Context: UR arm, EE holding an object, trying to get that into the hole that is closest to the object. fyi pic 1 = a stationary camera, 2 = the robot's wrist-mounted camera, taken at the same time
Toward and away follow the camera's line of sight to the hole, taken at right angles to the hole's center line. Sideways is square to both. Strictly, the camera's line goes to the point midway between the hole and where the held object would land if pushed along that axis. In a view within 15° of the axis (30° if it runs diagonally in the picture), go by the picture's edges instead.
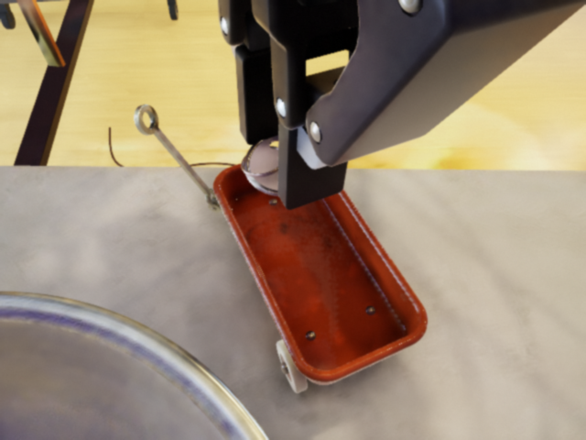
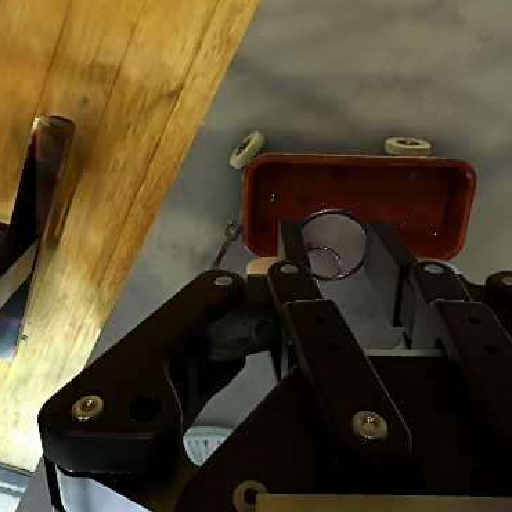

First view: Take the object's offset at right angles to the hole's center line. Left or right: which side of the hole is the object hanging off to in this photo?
left

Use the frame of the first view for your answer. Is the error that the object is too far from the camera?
Yes
